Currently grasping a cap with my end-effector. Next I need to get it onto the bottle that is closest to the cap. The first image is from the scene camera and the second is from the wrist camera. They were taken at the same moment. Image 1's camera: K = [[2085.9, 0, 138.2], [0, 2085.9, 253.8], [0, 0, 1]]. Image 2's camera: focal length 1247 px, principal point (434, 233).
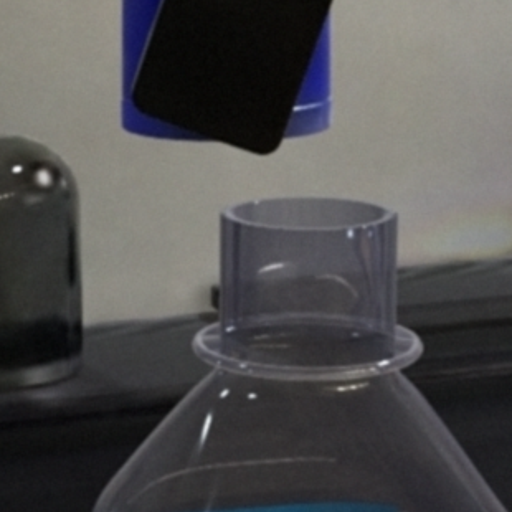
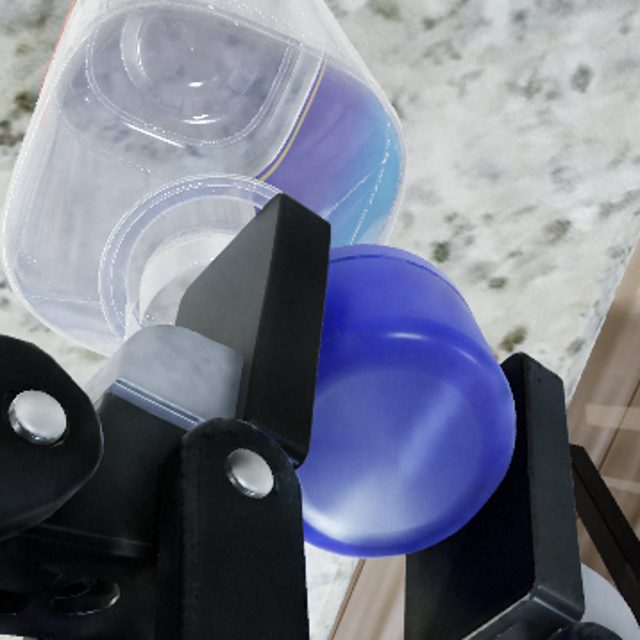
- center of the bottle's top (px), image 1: (308, 212)
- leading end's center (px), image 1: (226, 126)
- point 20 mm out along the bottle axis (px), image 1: (309, 72)
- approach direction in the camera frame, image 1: [0.01, 0.98, 0.21]
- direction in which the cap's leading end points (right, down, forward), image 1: [0.01, 0.98, 0.20]
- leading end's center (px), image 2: (356, 356)
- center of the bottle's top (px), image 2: (223, 339)
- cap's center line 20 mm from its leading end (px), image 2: (384, 437)
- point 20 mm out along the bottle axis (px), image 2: (231, 414)
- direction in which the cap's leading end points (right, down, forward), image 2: [-0.21, -0.35, 0.91]
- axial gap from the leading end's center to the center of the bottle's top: 11 mm
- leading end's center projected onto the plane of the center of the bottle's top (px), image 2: (345, 321)
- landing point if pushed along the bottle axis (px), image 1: (226, 198)
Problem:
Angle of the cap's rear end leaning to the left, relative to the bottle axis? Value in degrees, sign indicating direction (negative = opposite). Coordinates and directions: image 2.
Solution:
-1
